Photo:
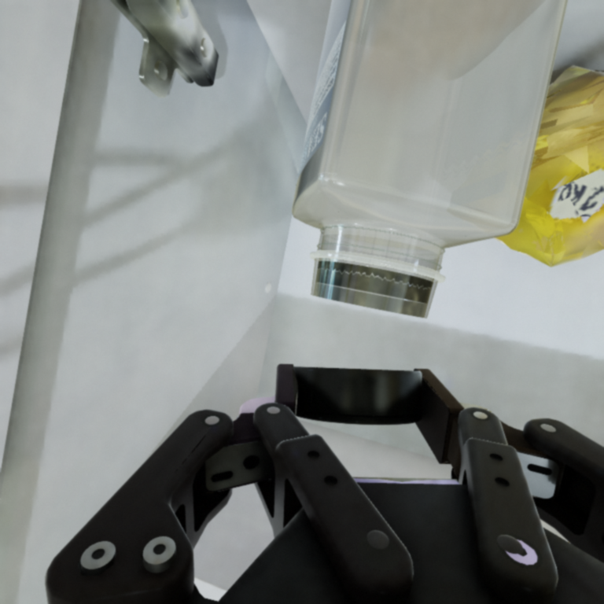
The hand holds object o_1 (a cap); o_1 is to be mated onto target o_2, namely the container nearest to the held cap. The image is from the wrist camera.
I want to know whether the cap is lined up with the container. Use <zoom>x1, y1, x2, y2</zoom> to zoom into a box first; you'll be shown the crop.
<zoom>200, 220, 460, 480</zoom>
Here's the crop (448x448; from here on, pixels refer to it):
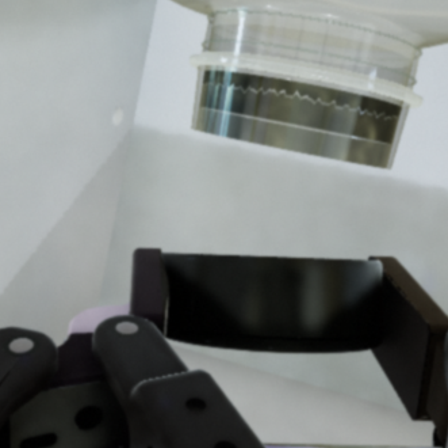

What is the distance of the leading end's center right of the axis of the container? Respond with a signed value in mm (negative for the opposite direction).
0.1

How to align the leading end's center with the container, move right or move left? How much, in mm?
0.1 mm left

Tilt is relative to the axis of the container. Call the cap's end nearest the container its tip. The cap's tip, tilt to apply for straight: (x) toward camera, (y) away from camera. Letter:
x
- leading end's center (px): (267, 256)
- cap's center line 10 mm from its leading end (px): (266, 297)
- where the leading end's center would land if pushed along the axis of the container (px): (289, 148)
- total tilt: 15.2°
